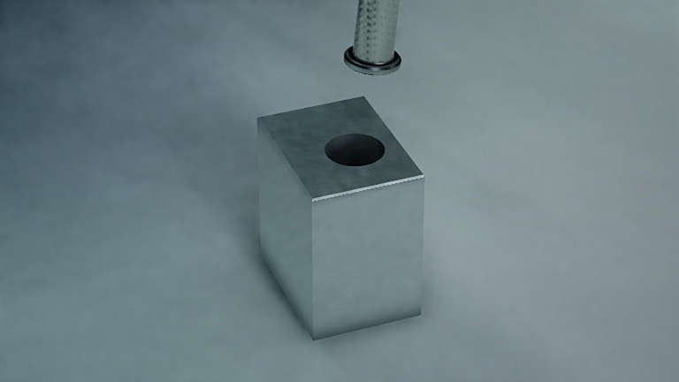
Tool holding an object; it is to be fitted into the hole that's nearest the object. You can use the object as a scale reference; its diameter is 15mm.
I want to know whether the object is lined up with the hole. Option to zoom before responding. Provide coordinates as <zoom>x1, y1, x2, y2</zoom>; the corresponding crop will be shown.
<zoom>270, 0, 510, 240</zoom>
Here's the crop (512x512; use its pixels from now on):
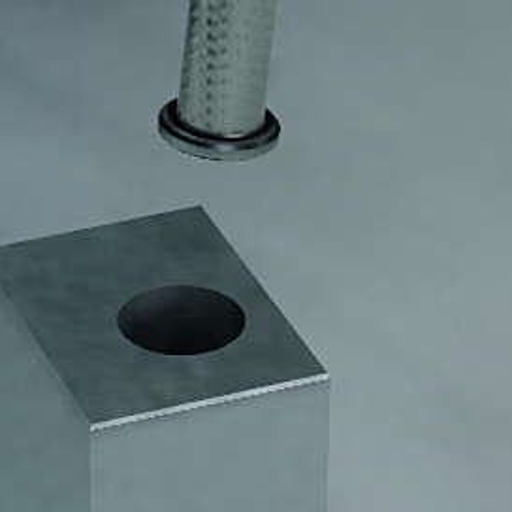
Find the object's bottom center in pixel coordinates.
[217, 134]
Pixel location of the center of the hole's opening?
[181, 319]
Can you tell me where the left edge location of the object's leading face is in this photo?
[157, 128]
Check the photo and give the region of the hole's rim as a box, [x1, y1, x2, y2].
[117, 285, 245, 355]
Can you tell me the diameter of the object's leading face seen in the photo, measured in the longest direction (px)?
122
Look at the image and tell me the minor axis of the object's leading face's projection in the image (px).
55
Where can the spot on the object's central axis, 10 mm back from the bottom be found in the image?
[226, 60]
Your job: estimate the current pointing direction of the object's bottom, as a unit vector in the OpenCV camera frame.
[-0.10, 0.86, 0.50]
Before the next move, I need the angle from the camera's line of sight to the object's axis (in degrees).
64
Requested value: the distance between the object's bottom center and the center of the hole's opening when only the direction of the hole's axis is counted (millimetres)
20.7
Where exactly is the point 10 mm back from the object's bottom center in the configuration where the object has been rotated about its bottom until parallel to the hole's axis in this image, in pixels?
[218, 62]
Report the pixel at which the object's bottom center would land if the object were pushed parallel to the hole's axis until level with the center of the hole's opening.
[216, 277]
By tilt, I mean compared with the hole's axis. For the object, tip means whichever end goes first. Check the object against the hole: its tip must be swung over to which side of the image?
Right
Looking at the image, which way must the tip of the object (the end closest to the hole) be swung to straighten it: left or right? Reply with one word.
right
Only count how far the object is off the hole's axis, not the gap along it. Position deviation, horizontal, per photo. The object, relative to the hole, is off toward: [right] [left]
Right
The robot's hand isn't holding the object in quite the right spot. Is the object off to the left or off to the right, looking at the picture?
It's off to the right.
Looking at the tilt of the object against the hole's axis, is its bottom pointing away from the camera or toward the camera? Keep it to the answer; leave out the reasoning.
toward
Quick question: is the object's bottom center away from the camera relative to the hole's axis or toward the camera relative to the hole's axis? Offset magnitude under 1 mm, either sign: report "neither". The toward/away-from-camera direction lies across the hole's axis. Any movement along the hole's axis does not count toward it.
away
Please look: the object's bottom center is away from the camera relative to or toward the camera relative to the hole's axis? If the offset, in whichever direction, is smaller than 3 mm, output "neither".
away
